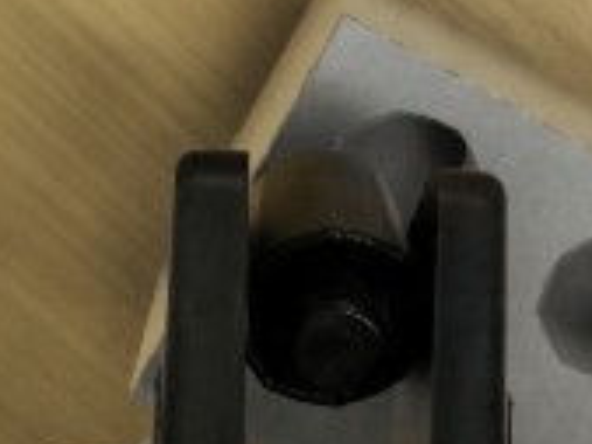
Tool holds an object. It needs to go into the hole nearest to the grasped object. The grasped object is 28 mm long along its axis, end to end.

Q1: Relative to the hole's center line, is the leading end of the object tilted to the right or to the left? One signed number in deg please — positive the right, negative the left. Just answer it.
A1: -1

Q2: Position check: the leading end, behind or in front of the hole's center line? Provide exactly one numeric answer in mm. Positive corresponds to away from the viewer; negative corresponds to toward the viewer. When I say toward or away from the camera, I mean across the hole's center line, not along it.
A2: -2.3

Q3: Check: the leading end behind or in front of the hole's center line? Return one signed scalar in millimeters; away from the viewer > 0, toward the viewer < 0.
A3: -2.3

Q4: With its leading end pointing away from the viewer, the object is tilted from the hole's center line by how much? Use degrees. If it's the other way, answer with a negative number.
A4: -5

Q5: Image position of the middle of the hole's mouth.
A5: (400, 192)

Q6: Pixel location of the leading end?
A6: (319, 219)

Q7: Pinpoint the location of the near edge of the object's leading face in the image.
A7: (308, 149)

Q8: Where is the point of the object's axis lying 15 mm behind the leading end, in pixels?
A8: (327, 284)

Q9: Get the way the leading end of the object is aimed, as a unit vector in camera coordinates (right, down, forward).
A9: [-0.07, -0.39, 0.92]

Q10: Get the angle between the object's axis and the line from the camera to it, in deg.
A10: 25

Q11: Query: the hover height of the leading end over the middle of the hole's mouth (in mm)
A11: 12.1

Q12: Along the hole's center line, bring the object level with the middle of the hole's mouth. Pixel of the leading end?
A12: (317, 185)
